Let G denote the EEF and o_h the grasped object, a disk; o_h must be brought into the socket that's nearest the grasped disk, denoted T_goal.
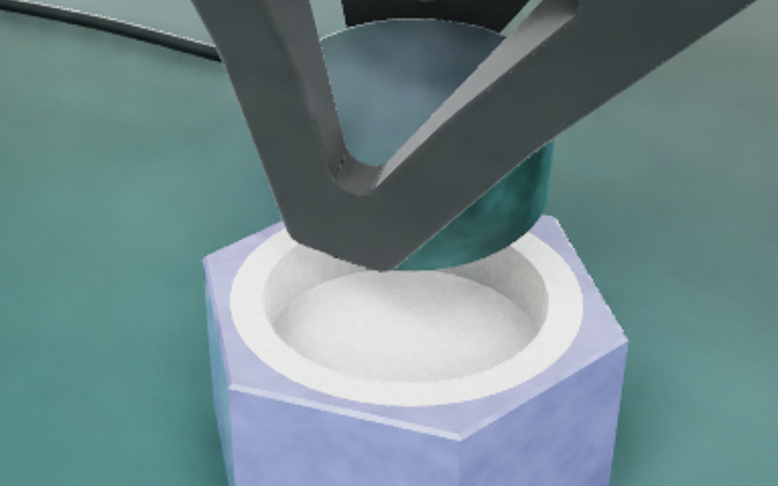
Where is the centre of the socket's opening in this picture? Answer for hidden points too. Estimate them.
[404, 293]
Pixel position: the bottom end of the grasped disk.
[410, 182]
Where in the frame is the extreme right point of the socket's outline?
[548, 297]
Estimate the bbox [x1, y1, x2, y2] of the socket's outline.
[262, 218, 549, 382]
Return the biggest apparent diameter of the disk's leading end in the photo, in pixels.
276 px
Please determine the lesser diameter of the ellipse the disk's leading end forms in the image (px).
169 px
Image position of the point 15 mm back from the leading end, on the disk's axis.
[410, 93]
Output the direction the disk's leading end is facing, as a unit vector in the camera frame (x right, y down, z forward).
[0.09, 0.74, 0.67]
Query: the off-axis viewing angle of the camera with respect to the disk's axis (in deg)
52°
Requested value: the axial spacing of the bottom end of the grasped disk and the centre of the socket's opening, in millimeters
11.7 mm
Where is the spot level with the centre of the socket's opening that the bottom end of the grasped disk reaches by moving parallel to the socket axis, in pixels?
[408, 251]
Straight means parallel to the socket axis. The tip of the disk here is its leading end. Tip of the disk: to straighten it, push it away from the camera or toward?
Toward
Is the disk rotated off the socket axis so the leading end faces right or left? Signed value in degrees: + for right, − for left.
1
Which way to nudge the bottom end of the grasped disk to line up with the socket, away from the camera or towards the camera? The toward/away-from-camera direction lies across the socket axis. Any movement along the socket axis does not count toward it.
towards
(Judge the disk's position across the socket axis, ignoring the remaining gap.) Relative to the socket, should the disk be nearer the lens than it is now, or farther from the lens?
Nearer
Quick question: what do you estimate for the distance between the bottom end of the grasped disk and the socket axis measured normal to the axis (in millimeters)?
10.6 mm
